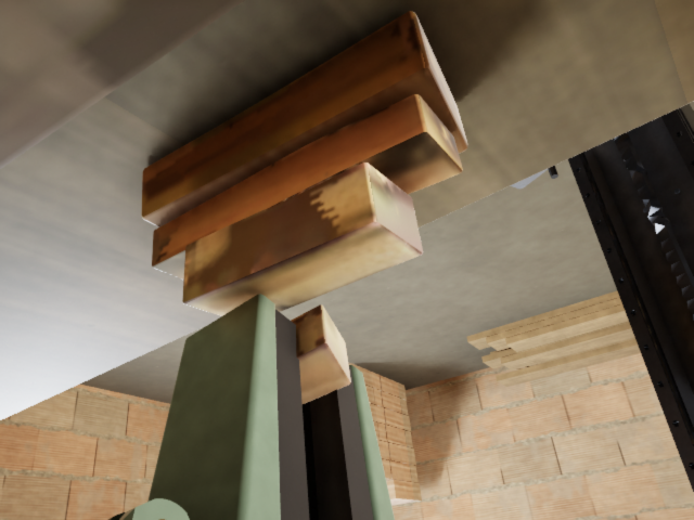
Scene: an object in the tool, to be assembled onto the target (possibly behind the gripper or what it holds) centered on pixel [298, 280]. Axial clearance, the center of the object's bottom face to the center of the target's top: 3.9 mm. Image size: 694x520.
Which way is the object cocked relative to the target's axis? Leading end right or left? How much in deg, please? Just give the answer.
Left, 1°
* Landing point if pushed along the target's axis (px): (297, 323)
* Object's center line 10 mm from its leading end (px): (300, 374)
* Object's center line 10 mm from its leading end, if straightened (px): (300, 381)

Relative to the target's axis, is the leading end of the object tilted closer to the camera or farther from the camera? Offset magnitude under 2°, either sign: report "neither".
Farther
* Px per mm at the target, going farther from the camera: 2.3

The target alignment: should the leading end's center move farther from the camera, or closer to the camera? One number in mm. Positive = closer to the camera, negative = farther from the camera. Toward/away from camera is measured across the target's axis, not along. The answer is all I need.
21

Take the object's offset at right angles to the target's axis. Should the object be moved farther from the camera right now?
No

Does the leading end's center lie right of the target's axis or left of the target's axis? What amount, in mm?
Left, 1 mm
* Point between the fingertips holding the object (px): (279, 367)
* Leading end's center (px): (298, 339)
